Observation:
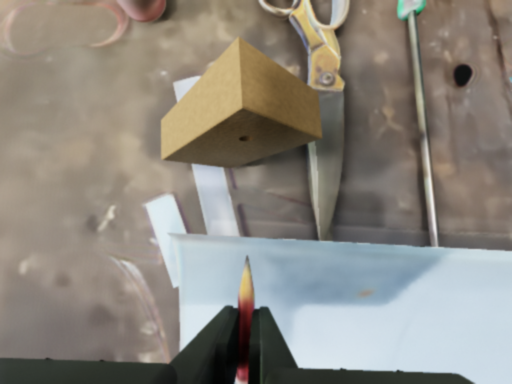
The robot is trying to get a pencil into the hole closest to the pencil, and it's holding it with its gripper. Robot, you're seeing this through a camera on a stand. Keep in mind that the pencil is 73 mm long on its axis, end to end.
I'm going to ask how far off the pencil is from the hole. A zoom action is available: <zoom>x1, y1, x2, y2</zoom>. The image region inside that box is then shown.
<zoom>90, 74, 400, 384</zoom>
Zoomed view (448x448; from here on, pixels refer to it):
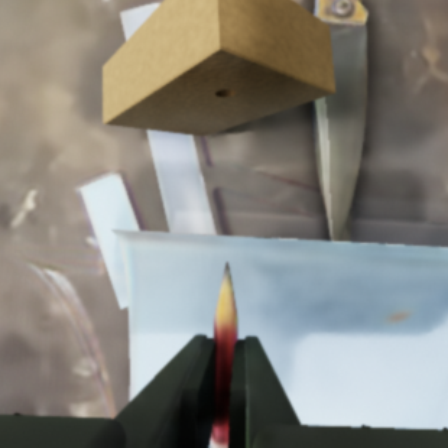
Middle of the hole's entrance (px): (225, 93)
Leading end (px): (227, 262)
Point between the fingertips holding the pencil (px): (224, 379)
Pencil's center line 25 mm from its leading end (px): (225, 347)
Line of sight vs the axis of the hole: 70°
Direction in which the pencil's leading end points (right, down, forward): [0.02, -1.00, 0.09]
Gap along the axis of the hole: 53.8 mm
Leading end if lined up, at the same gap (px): (234, 260)
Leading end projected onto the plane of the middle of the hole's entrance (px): (218, 91)

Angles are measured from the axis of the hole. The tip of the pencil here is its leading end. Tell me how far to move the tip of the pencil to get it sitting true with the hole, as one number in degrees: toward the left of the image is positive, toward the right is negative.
5°

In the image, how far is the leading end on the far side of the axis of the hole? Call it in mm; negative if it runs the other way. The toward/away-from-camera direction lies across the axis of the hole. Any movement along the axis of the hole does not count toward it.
-1.9

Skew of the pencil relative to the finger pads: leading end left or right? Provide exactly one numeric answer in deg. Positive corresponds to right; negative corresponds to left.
0
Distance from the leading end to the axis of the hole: 2.9 mm
